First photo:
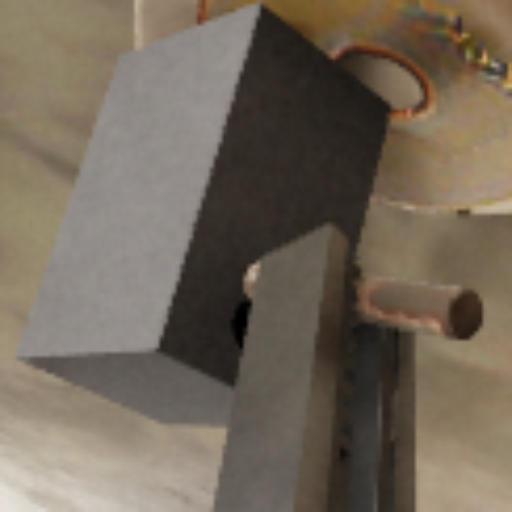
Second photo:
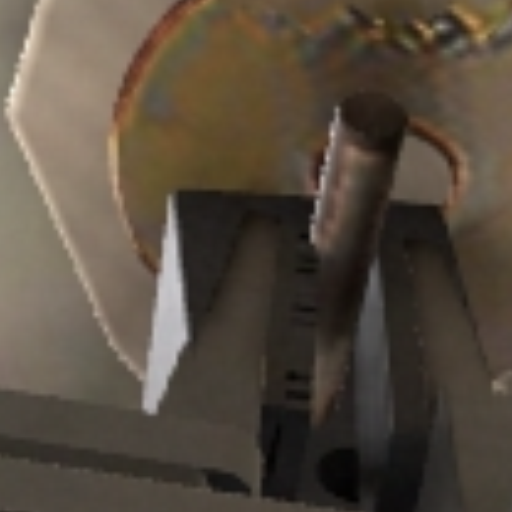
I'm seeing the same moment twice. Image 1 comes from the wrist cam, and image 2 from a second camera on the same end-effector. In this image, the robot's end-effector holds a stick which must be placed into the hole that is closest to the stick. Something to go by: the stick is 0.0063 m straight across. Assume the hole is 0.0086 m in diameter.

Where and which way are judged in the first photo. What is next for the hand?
Tilt the stick's back end 9 degrees up in the image and 7 degrees away from the camera, pivoting on its leading end. Shift the stick 6.7 mm down in the image and 3.0 mm away from the camera. Then slide it straight in.
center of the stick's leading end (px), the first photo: (259, 282)
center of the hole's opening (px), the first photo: (252, 326)
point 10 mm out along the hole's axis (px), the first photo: (297, 323)
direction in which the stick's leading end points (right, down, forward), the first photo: [-0.58, -0.08, 0.81]
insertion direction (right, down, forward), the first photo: [-0.68, 0.08, 0.73]
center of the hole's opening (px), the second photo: (357, 474)
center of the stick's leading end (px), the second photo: (307, 403)
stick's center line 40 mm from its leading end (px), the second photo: (367, 139)
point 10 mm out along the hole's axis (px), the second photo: (373, 405)
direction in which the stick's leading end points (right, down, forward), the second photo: [-0.17, 0.61, 0.78]
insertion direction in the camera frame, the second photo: [-0.18, 0.75, 0.63]
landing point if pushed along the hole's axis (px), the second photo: (299, 443)
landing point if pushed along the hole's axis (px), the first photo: (234, 285)
